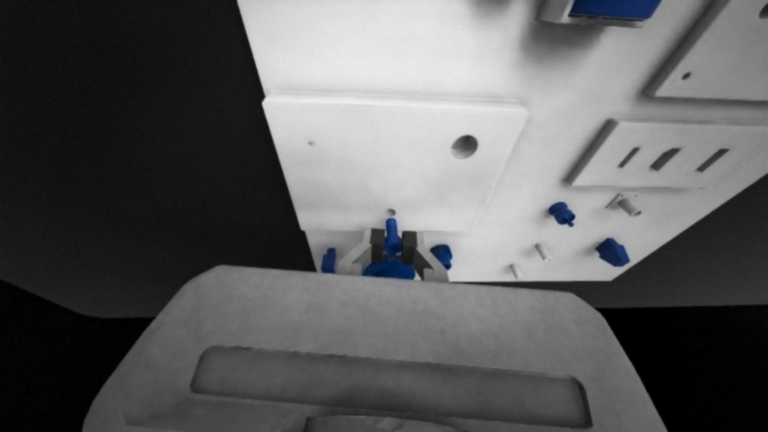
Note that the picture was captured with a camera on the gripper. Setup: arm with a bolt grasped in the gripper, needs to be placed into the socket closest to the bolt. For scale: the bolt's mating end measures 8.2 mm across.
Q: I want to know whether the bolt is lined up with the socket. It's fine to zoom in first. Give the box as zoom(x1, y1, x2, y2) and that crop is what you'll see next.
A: zoom(350, 180, 450, 280)
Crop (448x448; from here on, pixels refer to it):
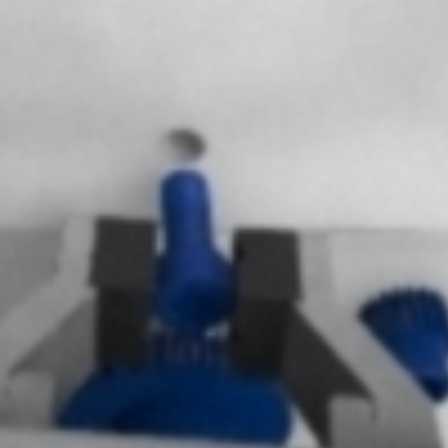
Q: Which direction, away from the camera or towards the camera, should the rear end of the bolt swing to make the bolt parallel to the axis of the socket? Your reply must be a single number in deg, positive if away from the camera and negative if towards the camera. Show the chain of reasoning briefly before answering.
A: Leading end at (184, 186)
20 mm back along its center line: (190, 270)
If it were straight, that would be at (191, 277)
The difference has a component of 6.6 px towards the camera
At about 3.96 px/mm, that's 6.6 / 3.96 = 1.7 mm
Its rear end leans asin(1.7 / 20) = 5° that way, so its leading end points away from the camera
Answer: 5
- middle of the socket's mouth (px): (179, 148)
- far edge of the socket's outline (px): (181, 166)
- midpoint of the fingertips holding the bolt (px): (194, 245)
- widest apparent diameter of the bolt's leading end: 48 px
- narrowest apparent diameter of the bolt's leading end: 35 px
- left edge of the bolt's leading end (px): (160, 188)
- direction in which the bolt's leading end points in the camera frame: [-0.02, -0.64, 0.77]
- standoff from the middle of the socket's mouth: 9.3 mm
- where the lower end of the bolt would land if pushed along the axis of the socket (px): (181, 149)
